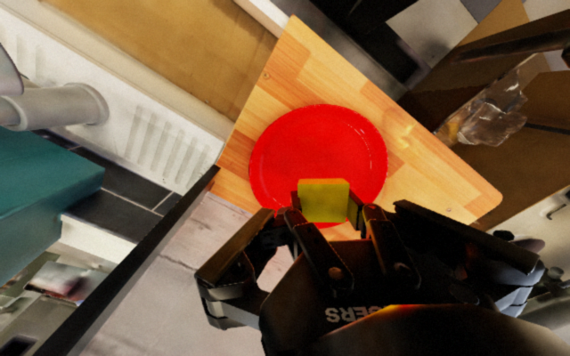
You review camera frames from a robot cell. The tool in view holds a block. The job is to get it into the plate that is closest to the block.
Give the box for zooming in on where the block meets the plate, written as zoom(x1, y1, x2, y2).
zoom(170, 20, 480, 330)
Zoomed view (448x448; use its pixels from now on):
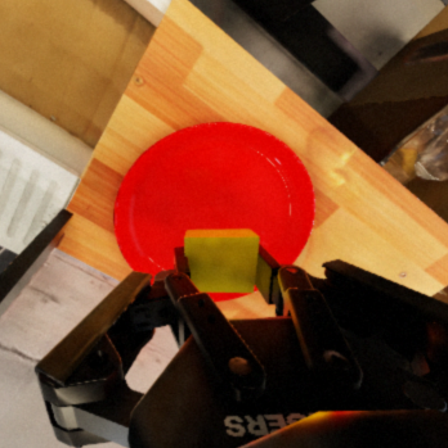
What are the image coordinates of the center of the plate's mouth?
(211, 228)
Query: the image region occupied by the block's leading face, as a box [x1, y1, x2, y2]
[186, 228, 250, 277]
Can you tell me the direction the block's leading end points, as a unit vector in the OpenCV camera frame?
[0.12, -0.47, 0.87]
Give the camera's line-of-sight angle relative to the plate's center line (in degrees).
28°
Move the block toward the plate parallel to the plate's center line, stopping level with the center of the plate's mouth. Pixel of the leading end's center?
(206, 214)
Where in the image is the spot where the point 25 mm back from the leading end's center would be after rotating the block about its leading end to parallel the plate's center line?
(223, 276)
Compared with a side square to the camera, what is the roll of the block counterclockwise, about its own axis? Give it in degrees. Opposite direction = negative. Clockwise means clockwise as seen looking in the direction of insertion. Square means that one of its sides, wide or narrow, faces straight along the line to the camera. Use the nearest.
-6
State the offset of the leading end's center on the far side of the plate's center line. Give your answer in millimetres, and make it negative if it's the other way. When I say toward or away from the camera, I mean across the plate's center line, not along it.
-14.4
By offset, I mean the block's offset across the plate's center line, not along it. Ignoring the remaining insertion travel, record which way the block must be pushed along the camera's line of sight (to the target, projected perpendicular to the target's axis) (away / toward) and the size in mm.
Away, 14.4 mm
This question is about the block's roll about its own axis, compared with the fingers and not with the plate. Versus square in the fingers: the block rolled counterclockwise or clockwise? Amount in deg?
Counterclockwise, 1°
